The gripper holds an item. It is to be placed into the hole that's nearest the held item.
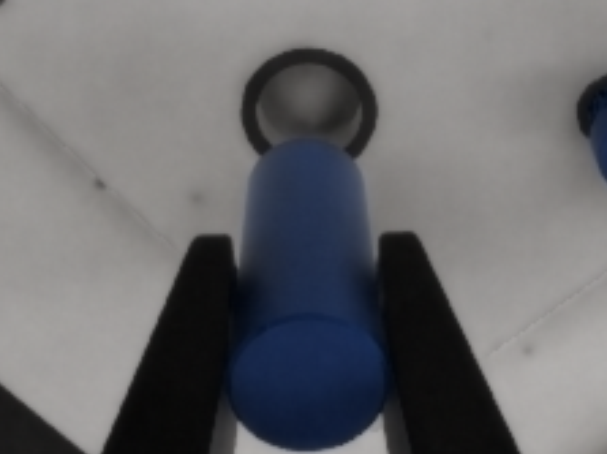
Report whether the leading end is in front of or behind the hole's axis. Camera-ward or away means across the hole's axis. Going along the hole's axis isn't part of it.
in front
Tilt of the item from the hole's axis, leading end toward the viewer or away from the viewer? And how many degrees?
away, 3 degrees
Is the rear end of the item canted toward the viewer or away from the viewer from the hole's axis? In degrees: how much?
toward, 3 degrees
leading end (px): (306, 192)
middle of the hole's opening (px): (309, 113)
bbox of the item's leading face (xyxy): [247, 136, 365, 245]
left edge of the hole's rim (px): (256, 111)
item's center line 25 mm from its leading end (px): (308, 273)
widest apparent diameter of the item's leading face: 119 px
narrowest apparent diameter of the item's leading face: 108 px
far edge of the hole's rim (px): (308, 161)
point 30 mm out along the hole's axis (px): (307, 195)
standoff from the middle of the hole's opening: 32.2 mm
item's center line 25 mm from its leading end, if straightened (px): (303, 284)
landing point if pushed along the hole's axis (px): (308, 104)
